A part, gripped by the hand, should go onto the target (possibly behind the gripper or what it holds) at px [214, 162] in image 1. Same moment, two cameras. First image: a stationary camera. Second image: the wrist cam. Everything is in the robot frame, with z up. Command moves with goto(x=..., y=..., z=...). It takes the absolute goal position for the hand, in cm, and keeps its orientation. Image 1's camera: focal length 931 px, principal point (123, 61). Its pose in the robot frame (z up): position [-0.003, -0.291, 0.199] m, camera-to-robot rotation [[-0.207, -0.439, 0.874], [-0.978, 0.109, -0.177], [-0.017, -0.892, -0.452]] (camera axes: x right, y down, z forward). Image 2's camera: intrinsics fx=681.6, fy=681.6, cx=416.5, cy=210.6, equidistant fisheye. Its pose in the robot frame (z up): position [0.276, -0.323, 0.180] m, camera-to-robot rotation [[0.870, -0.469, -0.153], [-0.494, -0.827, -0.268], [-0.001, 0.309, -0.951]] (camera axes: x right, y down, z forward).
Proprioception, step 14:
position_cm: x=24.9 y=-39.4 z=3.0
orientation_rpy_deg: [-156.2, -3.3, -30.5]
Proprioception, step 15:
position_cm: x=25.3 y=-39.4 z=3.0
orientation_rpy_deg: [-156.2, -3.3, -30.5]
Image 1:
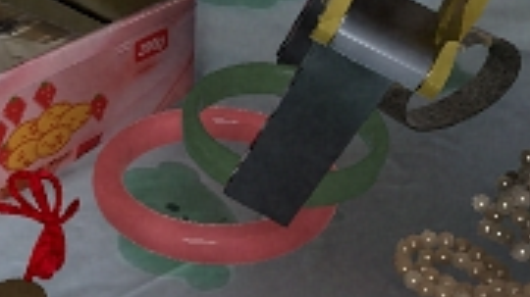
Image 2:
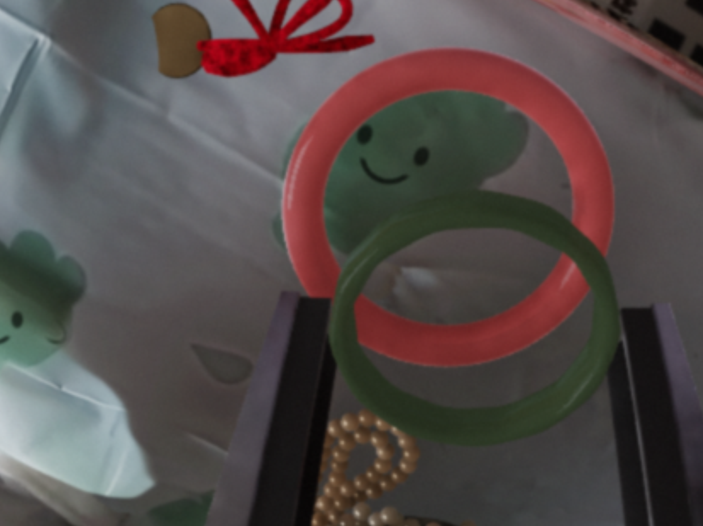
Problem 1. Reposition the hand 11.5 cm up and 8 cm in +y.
goto(x=25.3, y=-31.4, z=14.5)

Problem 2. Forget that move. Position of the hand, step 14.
x=24.9 y=-39.4 z=3.0
